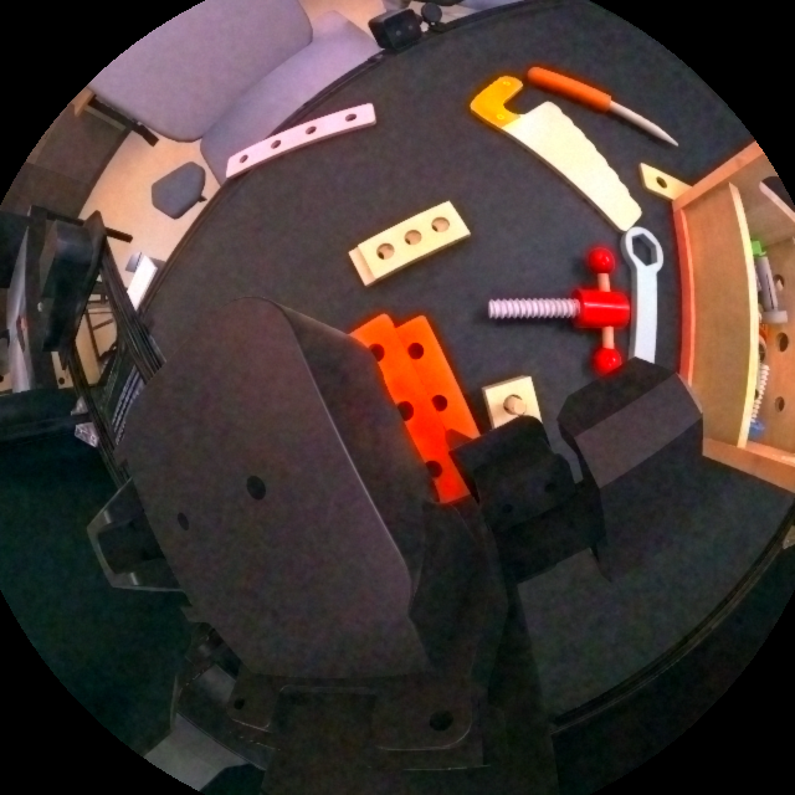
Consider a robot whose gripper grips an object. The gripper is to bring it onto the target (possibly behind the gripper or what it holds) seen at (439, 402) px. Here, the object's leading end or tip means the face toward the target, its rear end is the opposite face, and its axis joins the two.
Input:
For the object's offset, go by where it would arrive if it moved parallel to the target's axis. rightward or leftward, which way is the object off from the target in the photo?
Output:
leftward
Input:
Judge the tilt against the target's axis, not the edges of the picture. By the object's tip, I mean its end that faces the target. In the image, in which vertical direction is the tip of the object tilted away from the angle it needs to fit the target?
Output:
Down
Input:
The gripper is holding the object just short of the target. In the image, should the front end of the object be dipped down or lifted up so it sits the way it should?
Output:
up
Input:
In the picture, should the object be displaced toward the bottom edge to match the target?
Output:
No
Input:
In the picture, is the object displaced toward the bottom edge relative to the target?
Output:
Yes
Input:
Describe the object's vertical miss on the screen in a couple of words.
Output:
Too far down
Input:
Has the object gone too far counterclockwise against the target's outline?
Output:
Yes
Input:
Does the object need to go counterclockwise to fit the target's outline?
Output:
No
